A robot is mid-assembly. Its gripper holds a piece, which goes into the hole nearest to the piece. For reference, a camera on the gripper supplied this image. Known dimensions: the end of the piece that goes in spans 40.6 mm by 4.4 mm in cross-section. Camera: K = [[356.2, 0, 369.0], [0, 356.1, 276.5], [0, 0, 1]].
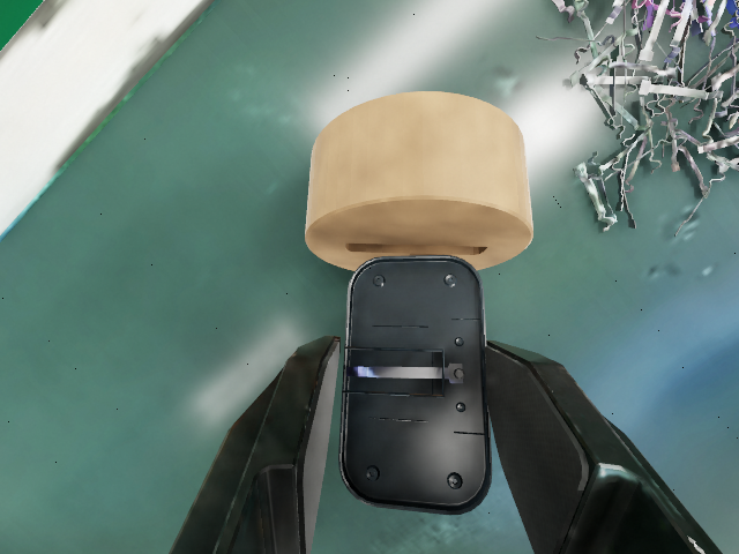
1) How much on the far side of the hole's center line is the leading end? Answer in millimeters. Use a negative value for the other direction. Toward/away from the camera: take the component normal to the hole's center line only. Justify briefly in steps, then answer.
Leading end at (413, 257), hole at (414, 249)
Gap along the axis ≈ 3.3 mm
Pushed straight in, it lands at (413, 247)
Its miss has a component of 1.7 px toward the camera
Scale that way ≈ 1.06 px/mm
Offset = 1.7 / 1.06 = 1.6 mm
Final answer: -1.6

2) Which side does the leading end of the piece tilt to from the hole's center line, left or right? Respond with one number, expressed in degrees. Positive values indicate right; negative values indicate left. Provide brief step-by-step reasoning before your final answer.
Leading end at (413, 257)
50 mm back along its center line: (413, 429)
If it were straight, that would be at (414, 429)
The difference has a component of 1.7 px left
At about 3.65 px/mm, that's 1.7 / 3.65 = 0.5 mm
Its back end leans asin(0.5 / 50) = 1° that way, so its leading end points right
Final answer: 1

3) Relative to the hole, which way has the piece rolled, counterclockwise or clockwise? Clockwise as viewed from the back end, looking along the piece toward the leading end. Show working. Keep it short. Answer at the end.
Across its leading end, its midline runs from (367, 258) to (462, 256)
Matched to the hole, that would run from (366, 255) to (461, 259)
So it's rolled about 10° counterclockwise
Final answer: counterclockwise

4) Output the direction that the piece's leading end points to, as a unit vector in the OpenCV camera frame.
[0.04, -0.96, 0.26]

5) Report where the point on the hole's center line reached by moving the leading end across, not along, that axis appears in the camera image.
(414, 259)
